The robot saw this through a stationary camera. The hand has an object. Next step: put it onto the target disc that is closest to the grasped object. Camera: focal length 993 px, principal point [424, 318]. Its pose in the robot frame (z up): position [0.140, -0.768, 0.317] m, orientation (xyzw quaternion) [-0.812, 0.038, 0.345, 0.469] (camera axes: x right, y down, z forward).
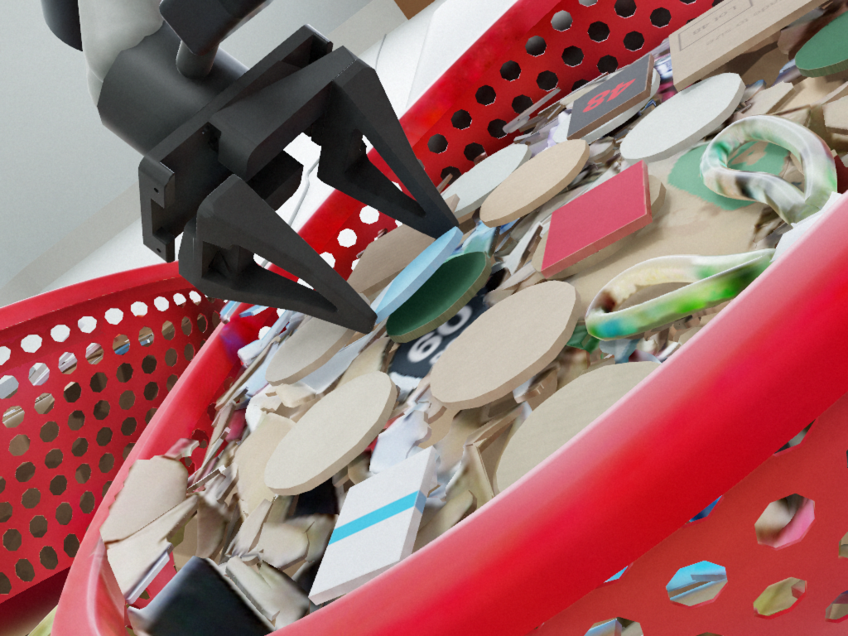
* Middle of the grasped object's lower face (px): [414, 280]
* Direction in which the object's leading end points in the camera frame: [0.69, 0.71, 0.15]
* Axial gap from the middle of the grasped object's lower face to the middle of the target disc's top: 6.6 mm
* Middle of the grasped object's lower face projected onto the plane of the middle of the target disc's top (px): [424, 292]
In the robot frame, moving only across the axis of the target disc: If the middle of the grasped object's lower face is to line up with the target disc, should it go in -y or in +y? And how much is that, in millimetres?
6.1 mm -y
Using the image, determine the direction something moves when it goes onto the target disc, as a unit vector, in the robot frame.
[0.00, 0.00, -1.00]
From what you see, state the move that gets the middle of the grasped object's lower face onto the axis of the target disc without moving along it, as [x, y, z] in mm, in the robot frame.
[7.3, -6.1, 0.0]
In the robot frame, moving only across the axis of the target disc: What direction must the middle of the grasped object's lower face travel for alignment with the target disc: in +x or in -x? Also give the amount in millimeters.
7.3 mm +x
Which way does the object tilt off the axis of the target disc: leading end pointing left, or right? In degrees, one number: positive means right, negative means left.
6
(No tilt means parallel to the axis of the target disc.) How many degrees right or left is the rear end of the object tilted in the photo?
6° left.
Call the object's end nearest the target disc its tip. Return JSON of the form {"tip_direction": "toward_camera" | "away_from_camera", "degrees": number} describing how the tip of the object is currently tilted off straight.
{"tip_direction": "toward_camera", "degrees": 10}
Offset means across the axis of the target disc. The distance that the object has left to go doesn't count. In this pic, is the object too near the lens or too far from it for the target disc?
Too far
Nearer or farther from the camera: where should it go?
nearer
